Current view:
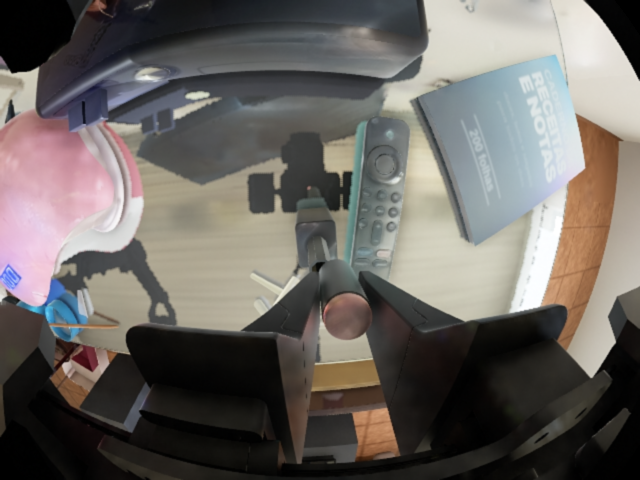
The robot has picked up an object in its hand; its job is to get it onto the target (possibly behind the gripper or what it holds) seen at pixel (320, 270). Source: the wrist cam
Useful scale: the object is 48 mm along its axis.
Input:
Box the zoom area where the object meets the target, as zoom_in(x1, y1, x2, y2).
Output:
zoom_in(250, 230, 390, 370)
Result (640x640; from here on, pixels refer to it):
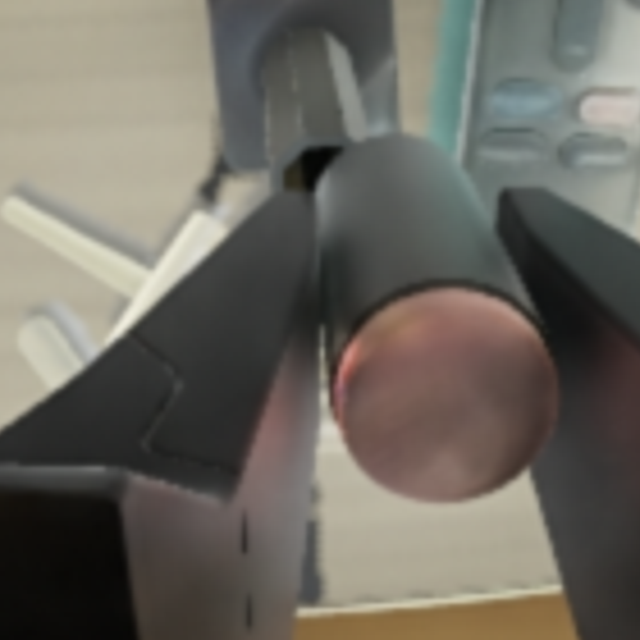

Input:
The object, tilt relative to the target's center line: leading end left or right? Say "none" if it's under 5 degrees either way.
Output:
none

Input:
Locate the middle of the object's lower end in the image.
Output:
(394, 212)

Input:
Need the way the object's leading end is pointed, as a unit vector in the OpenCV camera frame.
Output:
[-0.02, -0.16, 0.99]

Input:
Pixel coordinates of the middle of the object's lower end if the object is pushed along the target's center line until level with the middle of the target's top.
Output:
(381, 167)

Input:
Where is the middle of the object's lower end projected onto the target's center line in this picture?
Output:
(331, 231)

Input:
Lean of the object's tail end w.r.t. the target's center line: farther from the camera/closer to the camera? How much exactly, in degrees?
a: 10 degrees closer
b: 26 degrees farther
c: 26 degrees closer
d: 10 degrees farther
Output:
a

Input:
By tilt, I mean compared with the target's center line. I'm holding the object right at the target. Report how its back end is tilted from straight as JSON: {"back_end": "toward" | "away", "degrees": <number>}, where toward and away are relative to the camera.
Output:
{"back_end": "toward", "degrees": 10}

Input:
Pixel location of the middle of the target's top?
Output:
(324, 184)

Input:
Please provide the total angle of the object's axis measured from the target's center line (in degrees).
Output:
10 degrees
